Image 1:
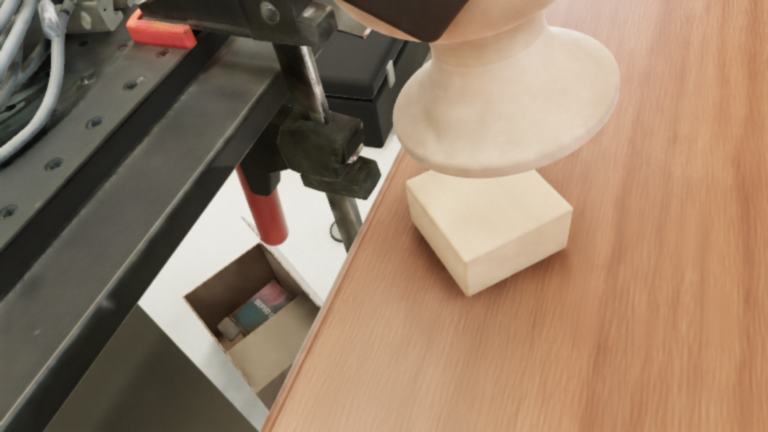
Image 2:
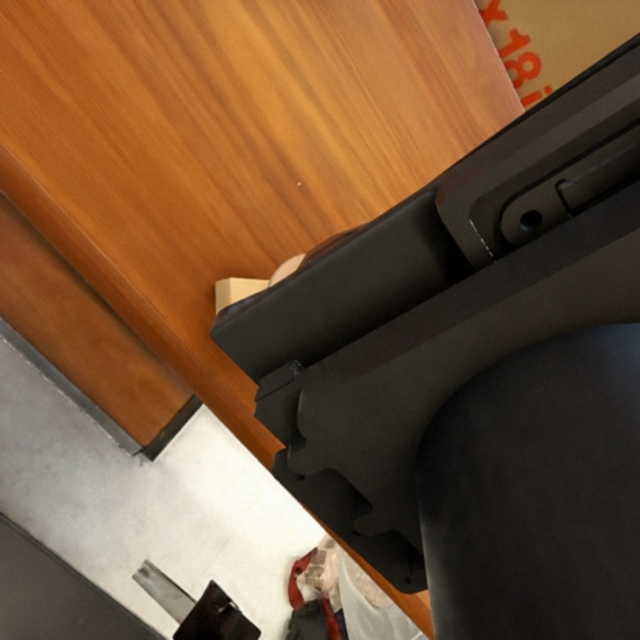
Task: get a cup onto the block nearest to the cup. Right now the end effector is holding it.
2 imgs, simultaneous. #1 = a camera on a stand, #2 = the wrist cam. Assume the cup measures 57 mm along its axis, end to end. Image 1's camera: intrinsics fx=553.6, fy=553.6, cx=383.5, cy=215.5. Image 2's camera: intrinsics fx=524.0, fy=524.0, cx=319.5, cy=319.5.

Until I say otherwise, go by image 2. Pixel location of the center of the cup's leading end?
[309, 304]
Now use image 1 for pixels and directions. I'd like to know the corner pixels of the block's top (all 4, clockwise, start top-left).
[402, 180], [501, 135], [575, 207], [464, 262]
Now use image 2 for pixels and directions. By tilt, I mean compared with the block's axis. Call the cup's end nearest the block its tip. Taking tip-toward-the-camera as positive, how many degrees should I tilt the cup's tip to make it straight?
9 degrees
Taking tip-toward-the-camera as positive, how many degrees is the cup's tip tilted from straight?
-9 degrees
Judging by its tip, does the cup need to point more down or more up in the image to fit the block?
down
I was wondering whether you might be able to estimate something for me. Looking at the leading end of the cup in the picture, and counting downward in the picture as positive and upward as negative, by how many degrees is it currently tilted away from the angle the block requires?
-7°
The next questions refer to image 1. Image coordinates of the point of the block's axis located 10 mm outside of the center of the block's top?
[484, 163]
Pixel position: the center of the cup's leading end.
[501, 104]
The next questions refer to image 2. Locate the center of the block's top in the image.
[260, 310]
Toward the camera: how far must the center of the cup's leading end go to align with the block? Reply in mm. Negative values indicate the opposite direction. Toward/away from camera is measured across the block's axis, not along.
5.3
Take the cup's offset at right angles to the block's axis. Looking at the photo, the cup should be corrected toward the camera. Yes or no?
Yes
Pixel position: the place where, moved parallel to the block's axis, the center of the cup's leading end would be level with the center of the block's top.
[269, 310]
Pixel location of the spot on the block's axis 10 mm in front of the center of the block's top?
[272, 309]
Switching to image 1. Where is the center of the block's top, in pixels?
[485, 193]
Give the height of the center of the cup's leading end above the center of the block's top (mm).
29.7 mm
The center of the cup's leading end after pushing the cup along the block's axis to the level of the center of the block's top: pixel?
[499, 206]
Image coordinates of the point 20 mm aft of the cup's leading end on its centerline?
[480, 8]
